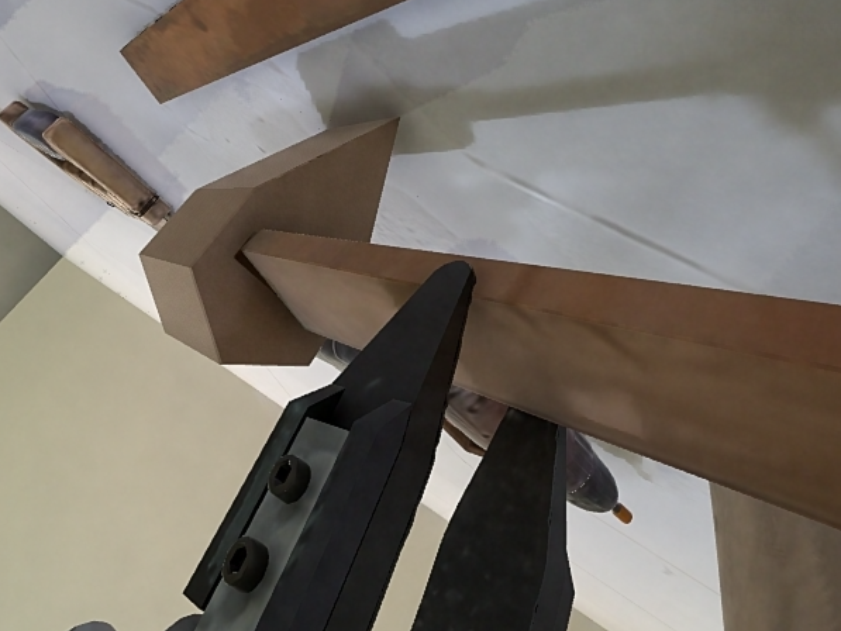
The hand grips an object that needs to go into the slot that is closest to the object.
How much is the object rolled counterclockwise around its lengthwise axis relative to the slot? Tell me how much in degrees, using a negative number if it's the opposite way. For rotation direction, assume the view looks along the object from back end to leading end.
-9

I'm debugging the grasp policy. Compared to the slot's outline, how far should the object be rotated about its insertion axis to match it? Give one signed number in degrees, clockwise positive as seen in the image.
-9°

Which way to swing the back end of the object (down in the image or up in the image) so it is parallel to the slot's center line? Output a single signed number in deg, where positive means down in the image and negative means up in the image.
-1

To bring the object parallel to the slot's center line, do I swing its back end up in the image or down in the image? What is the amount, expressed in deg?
Up, 1 degree

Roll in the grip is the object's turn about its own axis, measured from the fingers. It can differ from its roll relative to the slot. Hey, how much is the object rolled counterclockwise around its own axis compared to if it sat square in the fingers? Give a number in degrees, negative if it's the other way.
-9

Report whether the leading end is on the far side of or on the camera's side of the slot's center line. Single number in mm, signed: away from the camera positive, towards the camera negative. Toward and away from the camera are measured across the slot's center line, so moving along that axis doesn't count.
-1.6

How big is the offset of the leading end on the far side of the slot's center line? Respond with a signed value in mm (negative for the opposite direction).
-1.6

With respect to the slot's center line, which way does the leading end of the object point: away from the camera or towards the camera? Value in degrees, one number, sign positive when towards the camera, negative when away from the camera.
1

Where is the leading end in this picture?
(282, 279)

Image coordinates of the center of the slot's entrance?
(283, 279)

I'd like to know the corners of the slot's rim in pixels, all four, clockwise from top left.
(254, 230), (328, 298), (310, 325), (233, 257)

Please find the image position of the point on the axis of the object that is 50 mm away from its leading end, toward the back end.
(387, 306)

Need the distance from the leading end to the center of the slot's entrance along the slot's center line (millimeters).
2.8 mm

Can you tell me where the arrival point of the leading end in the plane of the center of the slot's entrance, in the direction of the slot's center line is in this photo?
(278, 278)

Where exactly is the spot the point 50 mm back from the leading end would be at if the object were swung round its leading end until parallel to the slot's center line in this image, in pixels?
(384, 302)
